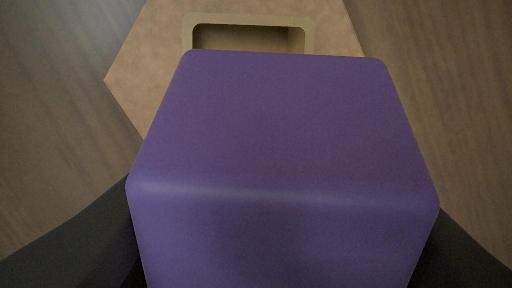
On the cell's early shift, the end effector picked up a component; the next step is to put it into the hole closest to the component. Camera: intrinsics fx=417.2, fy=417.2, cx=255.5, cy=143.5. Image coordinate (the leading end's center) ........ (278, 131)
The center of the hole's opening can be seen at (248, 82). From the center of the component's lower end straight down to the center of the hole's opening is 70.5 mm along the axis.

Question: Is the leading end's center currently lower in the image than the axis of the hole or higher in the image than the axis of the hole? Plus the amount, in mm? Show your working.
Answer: Leading end at (278, 131), hole at (248, 82)
Gap along the axis ≈ 70.5 mm
Pushed straight in, it lands at (234, 75)
Its miss has a component of 7.1 px up in the image
Scale that way ≈ 2.54 px/mm
Offset = 7.1 / 2.54 = 2.8 mm
Answer: 2.8 mm higher

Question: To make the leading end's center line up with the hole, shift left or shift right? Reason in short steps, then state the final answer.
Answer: Leading end at (278, 131), hole at (248, 82)
Gap along the axis ≈ 70.5 mm
Pushed straight in, it lands at (234, 75)
Its miss has a component of 13.3 px left
Scale that way ≈ 2.53 px/mm
Offset = 13.3 / 2.53 = 5.3 mm
Answer: right

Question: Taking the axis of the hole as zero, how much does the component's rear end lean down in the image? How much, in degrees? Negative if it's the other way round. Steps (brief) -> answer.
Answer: Leading end at (278, 131)
30 mm back along its center line: (275, 231)
If it were straight, that would be at (321, 186)
The difference has a component of 48.2 px down in the image
At about 5.2 px/mm, that's 48.2 / 5.2 = 9.3 mm
Its rear end leans asin(9.3 / 30) = 18° that way, so its leading end points up in the image
Answer: +18

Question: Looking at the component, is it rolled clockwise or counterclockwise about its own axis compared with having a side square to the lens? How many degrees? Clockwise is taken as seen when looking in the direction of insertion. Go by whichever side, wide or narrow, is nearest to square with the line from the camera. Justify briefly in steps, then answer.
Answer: Across its leading end, its midline runs from (191, 126) to (366, 136)
Square to the camera, that would run from (191, 128) to (366, 133)
So it's rolled about 2° clockwise
Answer: 2 degrees clockwise

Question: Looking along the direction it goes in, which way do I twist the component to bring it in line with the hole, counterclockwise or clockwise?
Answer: Twist it 2° clockwise.

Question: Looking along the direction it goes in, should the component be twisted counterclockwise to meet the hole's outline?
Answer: No.

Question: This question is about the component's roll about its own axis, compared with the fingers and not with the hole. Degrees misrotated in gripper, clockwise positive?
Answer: -2°

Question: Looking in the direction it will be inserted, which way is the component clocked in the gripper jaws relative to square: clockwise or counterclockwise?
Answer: Counterclockwise

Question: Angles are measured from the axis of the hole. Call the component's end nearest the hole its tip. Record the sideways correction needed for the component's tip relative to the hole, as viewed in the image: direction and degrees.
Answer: Left, 14°

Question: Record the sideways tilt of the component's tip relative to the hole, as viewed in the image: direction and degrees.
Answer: Right, 14°

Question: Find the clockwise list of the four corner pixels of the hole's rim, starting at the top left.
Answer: (192, 22), (306, 27), (297, 134), (192, 135)

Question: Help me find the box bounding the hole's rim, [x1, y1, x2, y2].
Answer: [192, 22, 306, 135]

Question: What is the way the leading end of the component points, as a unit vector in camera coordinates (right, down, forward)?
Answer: [0.06, -0.61, 0.79]

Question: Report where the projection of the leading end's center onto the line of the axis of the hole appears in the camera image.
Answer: (299, 141)
